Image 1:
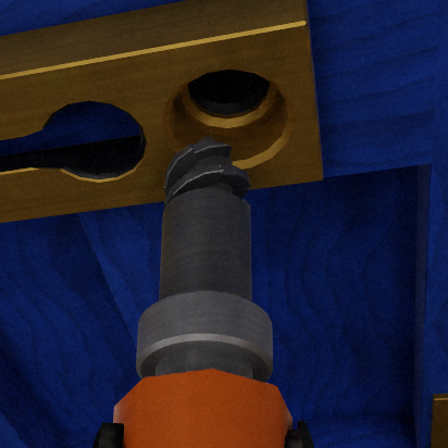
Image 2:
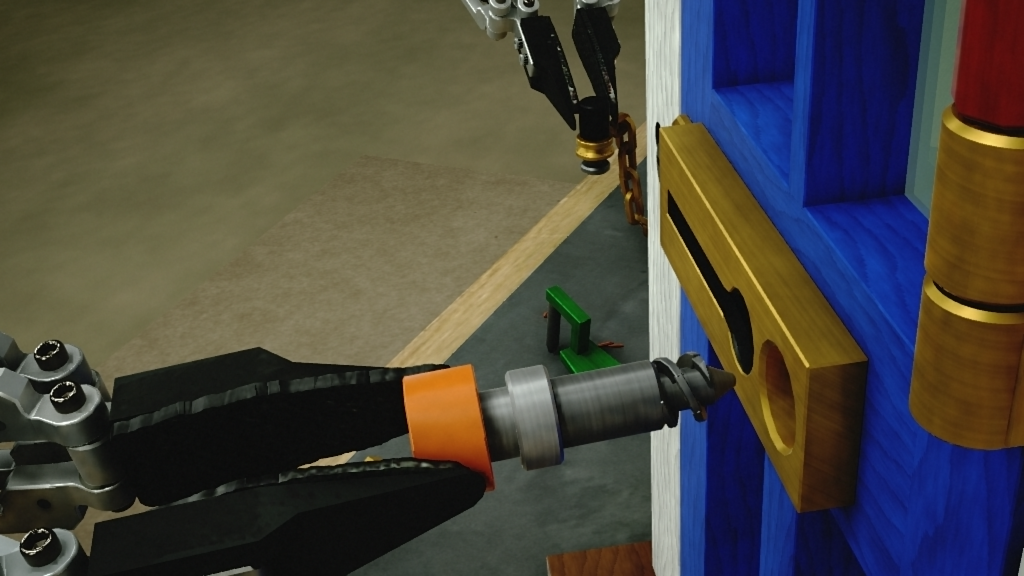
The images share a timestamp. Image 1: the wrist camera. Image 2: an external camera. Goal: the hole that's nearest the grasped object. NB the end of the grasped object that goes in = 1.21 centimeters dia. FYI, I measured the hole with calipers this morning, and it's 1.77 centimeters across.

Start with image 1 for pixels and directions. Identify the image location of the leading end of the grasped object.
(207,140)
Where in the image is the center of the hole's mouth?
(227,121)
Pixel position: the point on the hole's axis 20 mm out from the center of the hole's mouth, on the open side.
(226,221)
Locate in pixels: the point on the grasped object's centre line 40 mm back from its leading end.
(203,385)
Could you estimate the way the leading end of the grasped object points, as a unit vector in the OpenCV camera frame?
[0.06, -0.89, 0.46]
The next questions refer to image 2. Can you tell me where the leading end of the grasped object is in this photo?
(735,379)
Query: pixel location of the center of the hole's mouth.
(778,396)
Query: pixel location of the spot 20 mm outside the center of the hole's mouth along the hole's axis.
(663,413)
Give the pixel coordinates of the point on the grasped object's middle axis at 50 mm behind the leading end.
(444,434)
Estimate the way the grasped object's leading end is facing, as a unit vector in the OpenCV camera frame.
[0.98, -0.18, 0.05]
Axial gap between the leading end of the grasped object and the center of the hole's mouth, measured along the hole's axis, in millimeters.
6.9 mm
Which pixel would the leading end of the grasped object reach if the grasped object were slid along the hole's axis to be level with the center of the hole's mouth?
(774,373)
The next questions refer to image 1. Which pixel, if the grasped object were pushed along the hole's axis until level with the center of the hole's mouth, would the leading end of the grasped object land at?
(208,107)
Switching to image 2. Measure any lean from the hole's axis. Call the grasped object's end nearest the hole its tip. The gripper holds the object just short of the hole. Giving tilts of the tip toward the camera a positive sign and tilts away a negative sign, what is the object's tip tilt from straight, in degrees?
+2°
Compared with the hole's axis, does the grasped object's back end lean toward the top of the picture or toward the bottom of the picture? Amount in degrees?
down, 3°
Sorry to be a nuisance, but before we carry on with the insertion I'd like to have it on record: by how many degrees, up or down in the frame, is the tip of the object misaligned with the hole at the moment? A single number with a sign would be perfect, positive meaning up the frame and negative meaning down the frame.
+3°
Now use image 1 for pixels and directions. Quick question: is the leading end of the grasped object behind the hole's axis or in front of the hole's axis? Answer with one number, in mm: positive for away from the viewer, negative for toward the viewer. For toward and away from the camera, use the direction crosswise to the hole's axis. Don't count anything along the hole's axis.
-2.7
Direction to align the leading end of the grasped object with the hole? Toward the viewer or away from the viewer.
away
